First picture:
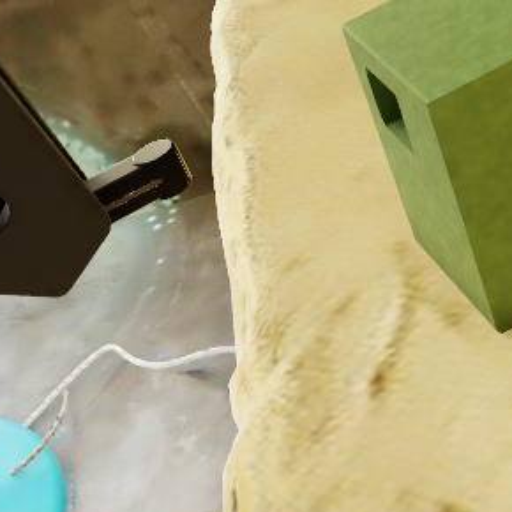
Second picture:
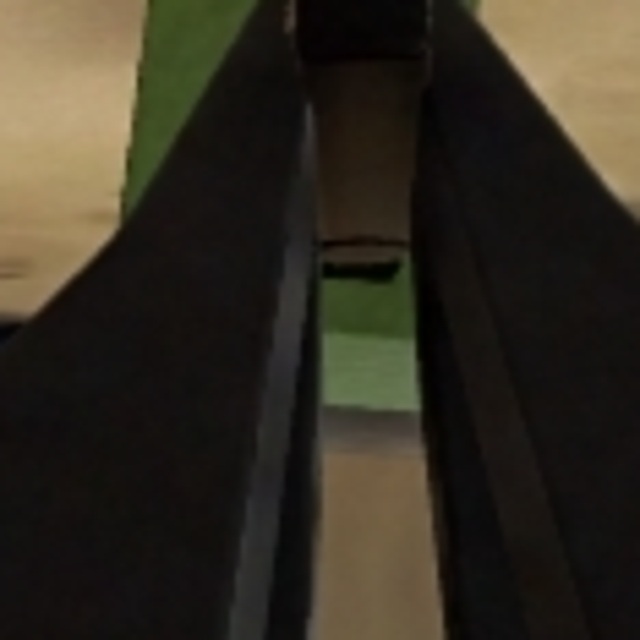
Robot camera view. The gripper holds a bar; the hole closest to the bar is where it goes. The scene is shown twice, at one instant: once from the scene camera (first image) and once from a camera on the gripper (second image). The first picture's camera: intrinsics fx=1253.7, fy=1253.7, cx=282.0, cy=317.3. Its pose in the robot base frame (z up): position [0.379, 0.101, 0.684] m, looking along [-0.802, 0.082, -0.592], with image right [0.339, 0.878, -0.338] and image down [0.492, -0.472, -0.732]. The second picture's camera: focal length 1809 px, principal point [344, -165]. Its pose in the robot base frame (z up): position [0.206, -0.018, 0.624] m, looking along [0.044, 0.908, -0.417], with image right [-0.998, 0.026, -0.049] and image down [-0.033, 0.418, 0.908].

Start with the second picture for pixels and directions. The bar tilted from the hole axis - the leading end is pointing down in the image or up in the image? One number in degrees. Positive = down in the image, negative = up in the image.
1
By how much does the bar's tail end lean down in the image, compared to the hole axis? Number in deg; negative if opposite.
-1
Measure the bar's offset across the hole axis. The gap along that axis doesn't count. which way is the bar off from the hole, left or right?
right
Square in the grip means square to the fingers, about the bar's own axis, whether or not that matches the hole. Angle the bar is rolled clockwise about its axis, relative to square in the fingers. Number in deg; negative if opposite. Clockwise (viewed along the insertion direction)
0
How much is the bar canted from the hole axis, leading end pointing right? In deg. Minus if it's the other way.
0
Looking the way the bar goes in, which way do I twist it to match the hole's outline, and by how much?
Clockwise, 6°
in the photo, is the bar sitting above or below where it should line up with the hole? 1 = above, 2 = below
2
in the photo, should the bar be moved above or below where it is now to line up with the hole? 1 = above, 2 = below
1
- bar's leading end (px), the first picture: [182, 157]
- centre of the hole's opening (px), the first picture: [389, 110]
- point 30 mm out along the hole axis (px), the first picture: [217, 198]
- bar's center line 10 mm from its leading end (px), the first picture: [124, 188]
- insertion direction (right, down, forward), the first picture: [0.88, -0.47, 0.07]
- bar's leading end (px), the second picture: [367, 218]
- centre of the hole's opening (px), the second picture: [339, 215]
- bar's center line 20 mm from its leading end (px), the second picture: [365, 144]
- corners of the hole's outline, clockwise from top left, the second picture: [277, 148], [410, 158], [402, 284], [265, 273]
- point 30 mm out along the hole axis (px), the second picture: [332, 125]
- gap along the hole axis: 32 mm
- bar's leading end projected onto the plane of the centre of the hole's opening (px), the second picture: [368, 299]
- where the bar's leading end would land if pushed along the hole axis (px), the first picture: [367, 62]
